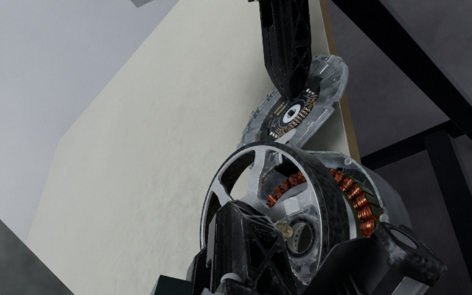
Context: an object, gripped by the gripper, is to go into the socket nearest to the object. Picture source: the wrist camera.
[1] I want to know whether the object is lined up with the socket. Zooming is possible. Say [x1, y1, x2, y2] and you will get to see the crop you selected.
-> [230, 190, 330, 290]
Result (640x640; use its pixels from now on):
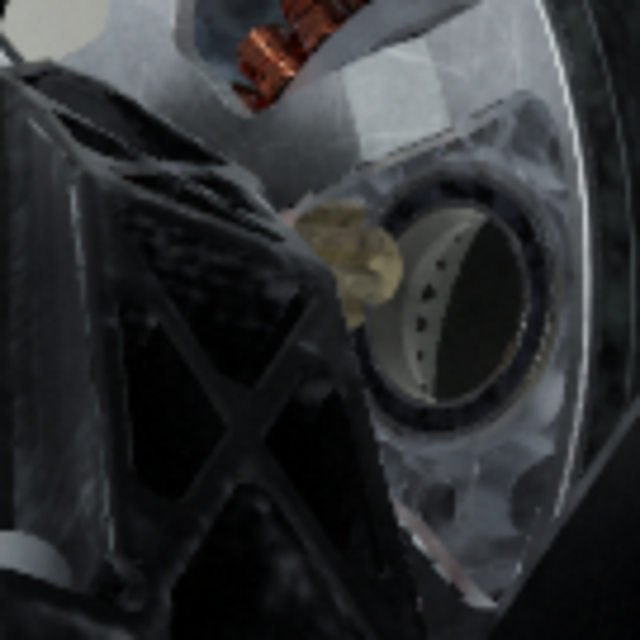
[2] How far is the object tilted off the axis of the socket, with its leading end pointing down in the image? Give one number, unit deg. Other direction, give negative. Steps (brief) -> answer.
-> Leading end at (373, 265)
10 mm back along its center line: (287, 261)
If it were straight, that would be at (288, 236)
The difference has a component of 24.0 px down in the image
At about 13.12 px/mm, that's 24.0 / 13.12 = 1.8 mm
Its back end leans asin(1.8 / 10) = 10° that way, so its leading end points up in the image
Answer: -10
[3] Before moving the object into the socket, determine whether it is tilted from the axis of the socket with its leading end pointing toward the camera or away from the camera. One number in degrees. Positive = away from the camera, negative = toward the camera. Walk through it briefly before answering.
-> Leading end at (373, 265)
10 mm back along its center line: (287, 261)
If it were straight, that would be at (288, 236)
The difference has a component of 4.8 px toward the camera
At about 9.22 px/mm, that's 4.8 / 9.22 = 0.5 mm
Its back end leans asin(0.5 / 10) = 3° that way, so its leading end points away from the camera
Answer: 3
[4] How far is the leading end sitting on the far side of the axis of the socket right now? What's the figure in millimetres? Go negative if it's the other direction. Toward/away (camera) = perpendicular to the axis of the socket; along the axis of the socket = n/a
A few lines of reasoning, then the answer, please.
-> Leading end at (373, 265), socket at (443, 302)
Gap along the axis ≈ 2.3 mm
Pushed straight in, it lands at (392, 272)
Its miss has a component of 57.9 px away from the camera
Scale that way ≈ 9.58 px/mm
Offset = 57.9 / 9.58 = 6.0 mm
Answer: 6.0
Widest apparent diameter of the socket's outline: 195 px
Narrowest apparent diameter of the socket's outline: 147 px
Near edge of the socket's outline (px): (516, 328)
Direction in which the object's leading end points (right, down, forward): [0.76, 0.18, 0.63]
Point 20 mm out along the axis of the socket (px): (268, 243)
